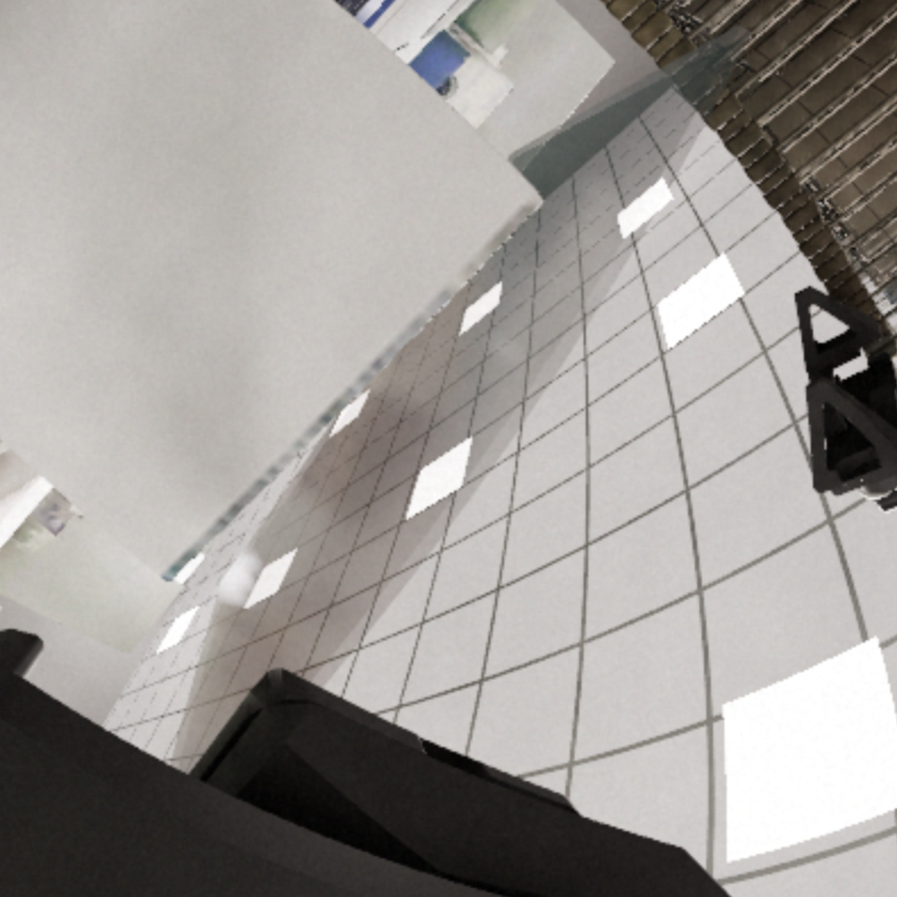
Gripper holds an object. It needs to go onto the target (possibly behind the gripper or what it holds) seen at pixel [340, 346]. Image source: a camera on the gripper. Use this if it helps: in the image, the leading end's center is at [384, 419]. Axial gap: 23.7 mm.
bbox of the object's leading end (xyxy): [140, 23, 741, 870]
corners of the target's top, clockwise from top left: [449, 193], [548, 198], [164, 589], [237, 419]
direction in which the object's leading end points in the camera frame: [-0.83, -0.55, -0.07]
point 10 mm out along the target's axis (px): [364, 367]
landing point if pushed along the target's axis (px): [326, 368]
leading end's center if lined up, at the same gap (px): [395, 395]
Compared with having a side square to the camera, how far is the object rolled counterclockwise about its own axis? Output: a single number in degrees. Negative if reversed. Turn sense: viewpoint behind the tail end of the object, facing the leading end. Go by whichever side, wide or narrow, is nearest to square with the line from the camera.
7
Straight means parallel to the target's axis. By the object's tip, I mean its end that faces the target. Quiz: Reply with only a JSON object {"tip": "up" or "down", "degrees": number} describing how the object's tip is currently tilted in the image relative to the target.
{"tip": "down", "degrees": 9}
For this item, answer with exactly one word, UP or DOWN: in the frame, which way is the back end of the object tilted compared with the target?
UP
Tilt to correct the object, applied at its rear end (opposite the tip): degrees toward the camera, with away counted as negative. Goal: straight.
-4°
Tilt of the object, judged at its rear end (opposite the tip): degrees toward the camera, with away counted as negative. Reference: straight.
4°
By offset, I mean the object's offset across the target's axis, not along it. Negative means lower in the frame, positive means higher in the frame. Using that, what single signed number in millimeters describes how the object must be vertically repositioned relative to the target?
+7.9 mm
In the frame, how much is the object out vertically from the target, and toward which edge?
7.9 mm, toward the bottom edge
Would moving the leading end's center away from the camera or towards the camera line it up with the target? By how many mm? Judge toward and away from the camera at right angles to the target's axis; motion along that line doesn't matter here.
Can't tell exactly from this view: probably between 6.0 mm away and 25.0 mm away. I'd look again from closer, or from another side.
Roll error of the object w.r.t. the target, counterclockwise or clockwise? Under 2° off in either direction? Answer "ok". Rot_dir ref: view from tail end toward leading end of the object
clockwise
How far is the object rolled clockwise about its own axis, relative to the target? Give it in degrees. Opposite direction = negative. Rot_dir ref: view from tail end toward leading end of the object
7
